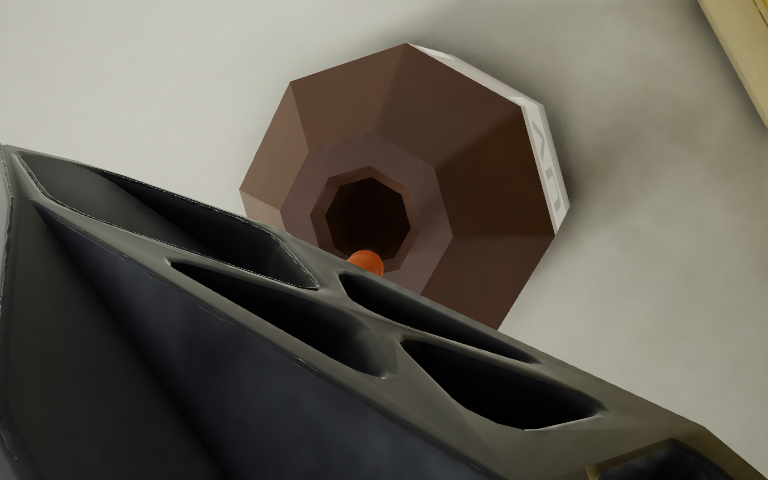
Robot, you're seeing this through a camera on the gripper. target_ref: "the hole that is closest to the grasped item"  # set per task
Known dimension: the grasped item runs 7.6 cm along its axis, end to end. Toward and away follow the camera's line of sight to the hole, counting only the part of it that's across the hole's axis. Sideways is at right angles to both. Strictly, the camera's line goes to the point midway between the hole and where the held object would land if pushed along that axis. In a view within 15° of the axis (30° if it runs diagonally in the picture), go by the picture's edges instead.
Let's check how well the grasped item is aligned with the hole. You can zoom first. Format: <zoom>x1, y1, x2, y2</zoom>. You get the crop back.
<zoom>230, 80, 500, 350</zoom>
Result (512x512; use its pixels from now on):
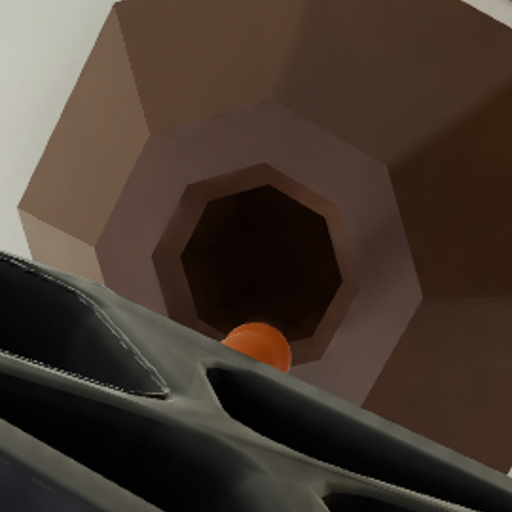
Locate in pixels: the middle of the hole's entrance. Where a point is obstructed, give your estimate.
(253, 271)
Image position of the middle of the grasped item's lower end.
(266, 351)
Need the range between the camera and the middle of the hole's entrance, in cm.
10.5 cm
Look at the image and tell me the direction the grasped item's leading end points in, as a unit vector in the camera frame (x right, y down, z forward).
[0.28, -0.16, 0.95]
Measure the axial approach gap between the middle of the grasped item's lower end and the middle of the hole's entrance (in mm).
5.0 mm
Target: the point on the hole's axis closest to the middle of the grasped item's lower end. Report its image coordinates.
(231, 282)
